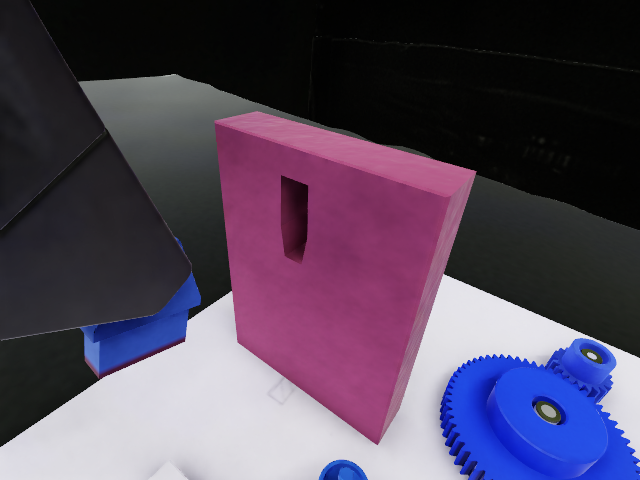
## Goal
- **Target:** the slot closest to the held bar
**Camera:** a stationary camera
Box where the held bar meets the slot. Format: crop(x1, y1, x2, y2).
crop(160, 160, 360, 360)
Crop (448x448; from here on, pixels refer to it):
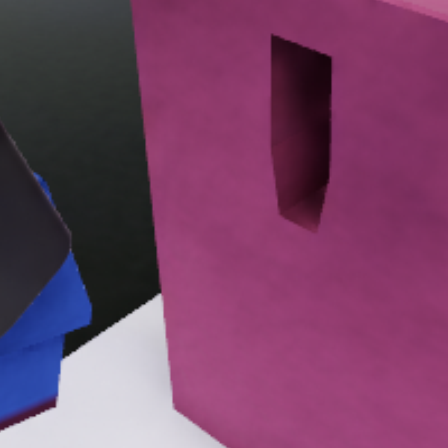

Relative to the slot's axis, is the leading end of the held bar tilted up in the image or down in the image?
Down

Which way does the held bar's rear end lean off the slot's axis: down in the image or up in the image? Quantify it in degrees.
Up, 12.7°

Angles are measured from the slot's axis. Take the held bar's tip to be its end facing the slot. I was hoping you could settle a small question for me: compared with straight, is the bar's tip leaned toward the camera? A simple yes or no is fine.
No

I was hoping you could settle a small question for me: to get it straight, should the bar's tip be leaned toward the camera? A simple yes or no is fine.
Yes
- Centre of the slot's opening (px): [299, 142]
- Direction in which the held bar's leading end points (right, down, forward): [0.59, -0.16, 0.79]
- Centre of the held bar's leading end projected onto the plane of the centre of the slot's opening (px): [298, 142]
